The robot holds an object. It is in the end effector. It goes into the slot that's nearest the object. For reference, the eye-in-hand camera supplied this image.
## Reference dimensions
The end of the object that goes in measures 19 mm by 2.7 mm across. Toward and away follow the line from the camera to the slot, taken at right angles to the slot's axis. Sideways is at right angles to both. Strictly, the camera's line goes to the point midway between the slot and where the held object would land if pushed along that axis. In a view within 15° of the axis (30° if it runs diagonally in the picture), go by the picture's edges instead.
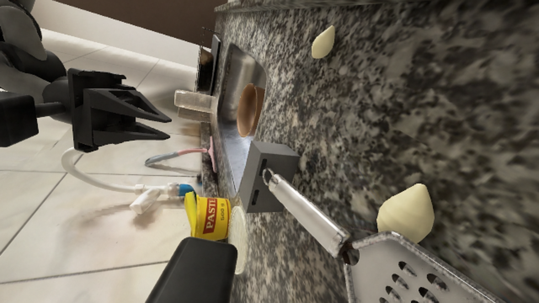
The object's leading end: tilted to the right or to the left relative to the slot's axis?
Left
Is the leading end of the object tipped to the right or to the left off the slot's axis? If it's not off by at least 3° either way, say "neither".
Left
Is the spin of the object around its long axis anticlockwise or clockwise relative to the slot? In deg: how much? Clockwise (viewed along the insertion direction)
Clockwise, 2°
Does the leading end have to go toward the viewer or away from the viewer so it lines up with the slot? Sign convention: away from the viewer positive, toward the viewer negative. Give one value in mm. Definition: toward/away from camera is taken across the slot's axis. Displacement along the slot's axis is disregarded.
-5
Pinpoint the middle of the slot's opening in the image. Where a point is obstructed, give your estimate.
[262, 167]
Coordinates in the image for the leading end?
[263, 171]
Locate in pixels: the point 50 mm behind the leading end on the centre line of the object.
[288, 195]
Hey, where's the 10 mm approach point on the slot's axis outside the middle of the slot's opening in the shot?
[266, 171]
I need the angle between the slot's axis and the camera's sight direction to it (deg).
34°
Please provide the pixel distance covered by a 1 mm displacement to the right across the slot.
0.9
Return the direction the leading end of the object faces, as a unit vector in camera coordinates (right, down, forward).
[-0.49, -0.35, 0.80]
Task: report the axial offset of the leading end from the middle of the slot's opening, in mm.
0 mm
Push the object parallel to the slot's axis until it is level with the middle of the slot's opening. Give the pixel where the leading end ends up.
[263, 171]
